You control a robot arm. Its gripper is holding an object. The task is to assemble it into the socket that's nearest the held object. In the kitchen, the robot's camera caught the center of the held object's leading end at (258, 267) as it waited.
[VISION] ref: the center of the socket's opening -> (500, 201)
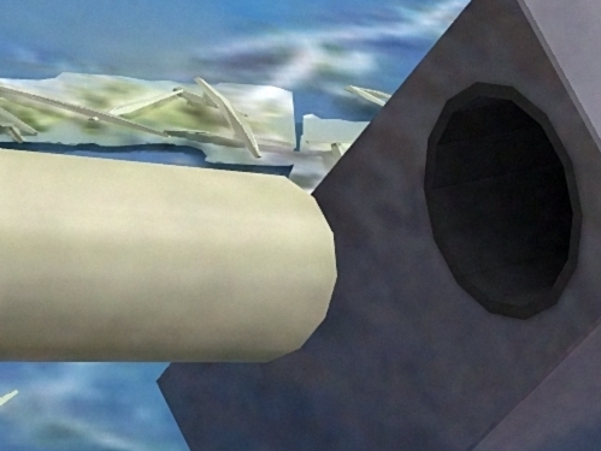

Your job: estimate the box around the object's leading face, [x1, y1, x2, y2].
[182, 173, 336, 360]
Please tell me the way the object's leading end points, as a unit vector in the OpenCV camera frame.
[0.45, 0.02, 0.89]
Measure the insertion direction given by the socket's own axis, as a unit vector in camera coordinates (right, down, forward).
[0.70, -0.19, 0.69]
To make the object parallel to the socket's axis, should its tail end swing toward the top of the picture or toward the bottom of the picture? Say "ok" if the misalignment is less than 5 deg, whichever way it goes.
down
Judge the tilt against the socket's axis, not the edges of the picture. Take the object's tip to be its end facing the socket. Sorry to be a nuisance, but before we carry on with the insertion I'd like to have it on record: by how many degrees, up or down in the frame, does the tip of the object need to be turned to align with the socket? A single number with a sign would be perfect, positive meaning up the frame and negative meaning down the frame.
+9°
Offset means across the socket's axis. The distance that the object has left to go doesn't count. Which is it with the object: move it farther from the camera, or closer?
Move it closer to the camera, 8.5 mm.
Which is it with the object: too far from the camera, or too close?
Too far from the camera, 8.5 mm.
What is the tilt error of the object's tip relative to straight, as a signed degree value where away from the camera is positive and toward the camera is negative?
+20°
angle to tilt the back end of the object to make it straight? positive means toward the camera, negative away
-20°
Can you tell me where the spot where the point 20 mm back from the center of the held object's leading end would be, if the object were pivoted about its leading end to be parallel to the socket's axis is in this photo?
(106, 300)
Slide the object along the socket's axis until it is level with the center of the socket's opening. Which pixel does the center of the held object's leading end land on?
(459, 223)
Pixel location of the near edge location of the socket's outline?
(569, 186)
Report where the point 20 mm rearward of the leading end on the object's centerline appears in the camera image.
(144, 261)
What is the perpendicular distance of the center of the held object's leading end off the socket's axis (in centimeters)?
0.86
